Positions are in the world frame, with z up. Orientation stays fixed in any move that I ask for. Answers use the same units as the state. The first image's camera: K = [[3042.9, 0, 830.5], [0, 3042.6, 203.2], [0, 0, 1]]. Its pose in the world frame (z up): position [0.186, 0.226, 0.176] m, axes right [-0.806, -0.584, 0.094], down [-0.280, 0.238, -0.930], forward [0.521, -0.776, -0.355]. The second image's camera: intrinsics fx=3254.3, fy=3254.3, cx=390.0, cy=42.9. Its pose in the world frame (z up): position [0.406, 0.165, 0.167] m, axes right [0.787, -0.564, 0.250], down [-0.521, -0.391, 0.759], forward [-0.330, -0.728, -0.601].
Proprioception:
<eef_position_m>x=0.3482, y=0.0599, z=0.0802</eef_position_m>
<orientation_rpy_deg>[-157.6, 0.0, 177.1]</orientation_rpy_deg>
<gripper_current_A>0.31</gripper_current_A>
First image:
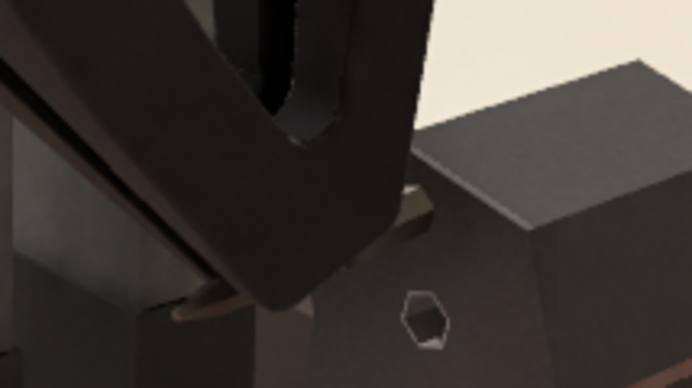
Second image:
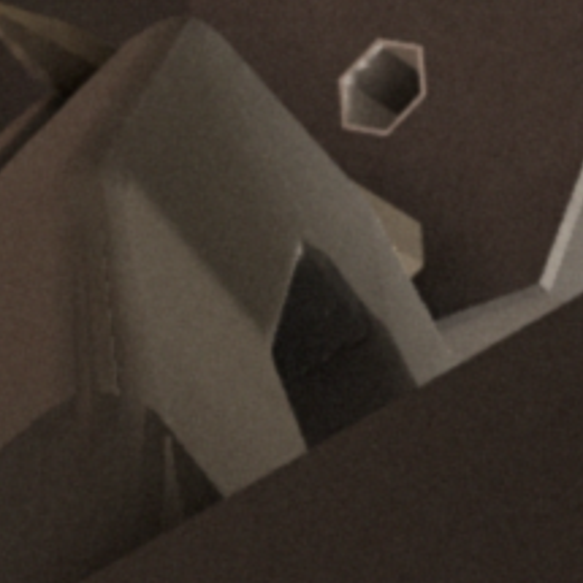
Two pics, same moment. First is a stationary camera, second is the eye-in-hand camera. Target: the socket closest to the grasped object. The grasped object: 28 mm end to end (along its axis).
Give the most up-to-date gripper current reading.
0.31 A

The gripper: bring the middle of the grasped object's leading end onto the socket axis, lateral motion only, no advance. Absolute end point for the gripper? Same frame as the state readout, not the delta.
x=0.3492, y=0.0599, z=0.0686
